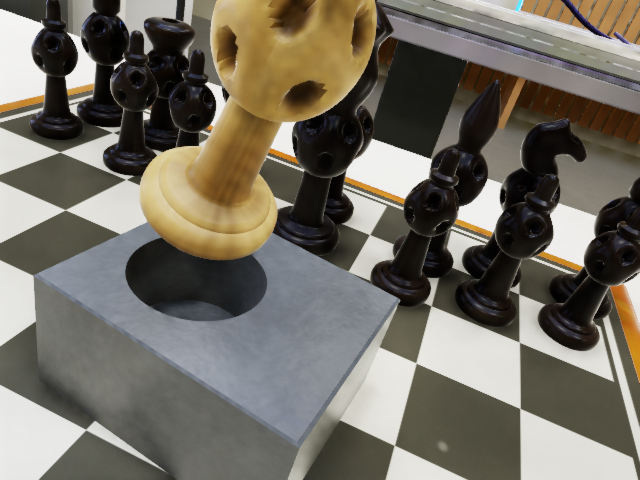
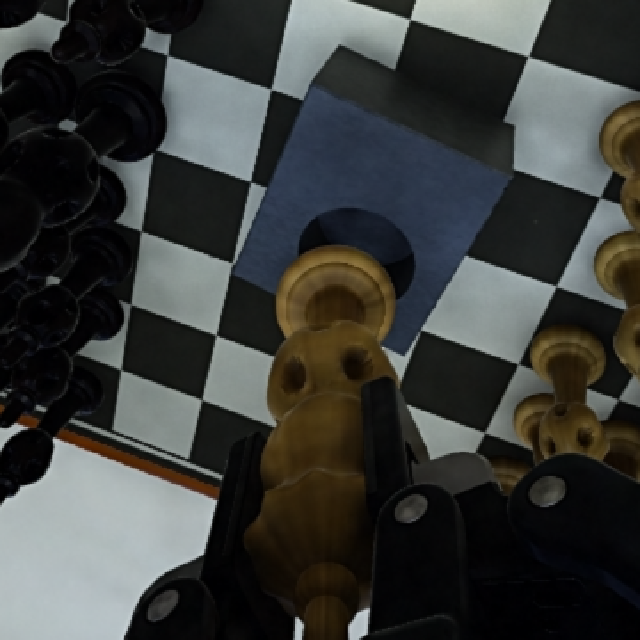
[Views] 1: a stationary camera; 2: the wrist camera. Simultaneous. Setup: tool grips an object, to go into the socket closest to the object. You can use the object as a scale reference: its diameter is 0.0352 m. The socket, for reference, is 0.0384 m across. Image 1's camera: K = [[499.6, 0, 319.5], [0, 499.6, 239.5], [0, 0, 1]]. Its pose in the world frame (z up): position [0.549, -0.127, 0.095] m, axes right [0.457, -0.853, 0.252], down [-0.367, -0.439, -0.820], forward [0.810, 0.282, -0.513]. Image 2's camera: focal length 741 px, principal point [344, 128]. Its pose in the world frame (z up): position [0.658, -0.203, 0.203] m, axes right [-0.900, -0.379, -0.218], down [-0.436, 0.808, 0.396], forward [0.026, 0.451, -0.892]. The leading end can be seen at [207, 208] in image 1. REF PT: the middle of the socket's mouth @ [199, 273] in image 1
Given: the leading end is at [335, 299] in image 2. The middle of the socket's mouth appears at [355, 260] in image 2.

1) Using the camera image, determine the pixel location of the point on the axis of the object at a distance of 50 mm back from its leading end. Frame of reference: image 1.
[282, 41]
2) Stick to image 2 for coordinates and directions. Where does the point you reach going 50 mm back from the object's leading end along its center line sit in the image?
[334, 389]
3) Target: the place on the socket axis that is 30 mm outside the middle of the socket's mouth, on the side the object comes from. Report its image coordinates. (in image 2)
[333, 318]
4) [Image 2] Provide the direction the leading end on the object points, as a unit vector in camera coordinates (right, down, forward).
[0.00, -0.19, 0.98]
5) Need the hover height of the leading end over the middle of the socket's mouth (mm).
20.0 mm
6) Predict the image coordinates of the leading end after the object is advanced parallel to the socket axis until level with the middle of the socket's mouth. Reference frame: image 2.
[349, 261]
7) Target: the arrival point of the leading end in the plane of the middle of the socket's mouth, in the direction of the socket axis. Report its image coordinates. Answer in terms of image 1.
[197, 268]
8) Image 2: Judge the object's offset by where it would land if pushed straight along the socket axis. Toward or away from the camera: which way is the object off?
Away from the camera
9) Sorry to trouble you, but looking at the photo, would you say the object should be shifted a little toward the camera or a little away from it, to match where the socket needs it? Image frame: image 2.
toward
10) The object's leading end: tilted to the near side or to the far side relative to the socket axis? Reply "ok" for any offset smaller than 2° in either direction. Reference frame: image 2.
far side
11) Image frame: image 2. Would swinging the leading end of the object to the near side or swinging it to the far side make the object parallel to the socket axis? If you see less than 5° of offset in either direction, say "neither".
near side
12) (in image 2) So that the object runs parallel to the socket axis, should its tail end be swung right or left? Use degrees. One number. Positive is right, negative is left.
-8
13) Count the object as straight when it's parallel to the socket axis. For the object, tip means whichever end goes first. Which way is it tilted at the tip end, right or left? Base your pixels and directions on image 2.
left
